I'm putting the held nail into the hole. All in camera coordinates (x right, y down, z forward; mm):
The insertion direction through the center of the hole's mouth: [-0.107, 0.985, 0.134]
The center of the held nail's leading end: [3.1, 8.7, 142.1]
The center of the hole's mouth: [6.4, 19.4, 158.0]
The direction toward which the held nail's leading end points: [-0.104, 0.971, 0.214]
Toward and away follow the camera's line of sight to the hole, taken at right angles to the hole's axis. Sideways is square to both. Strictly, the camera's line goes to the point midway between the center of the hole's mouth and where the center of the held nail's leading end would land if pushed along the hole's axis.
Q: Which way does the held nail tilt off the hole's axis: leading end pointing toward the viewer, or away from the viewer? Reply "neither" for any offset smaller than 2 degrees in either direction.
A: away
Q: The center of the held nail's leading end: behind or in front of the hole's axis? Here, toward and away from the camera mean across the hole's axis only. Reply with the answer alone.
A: in front
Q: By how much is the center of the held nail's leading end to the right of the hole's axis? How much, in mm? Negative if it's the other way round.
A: -4
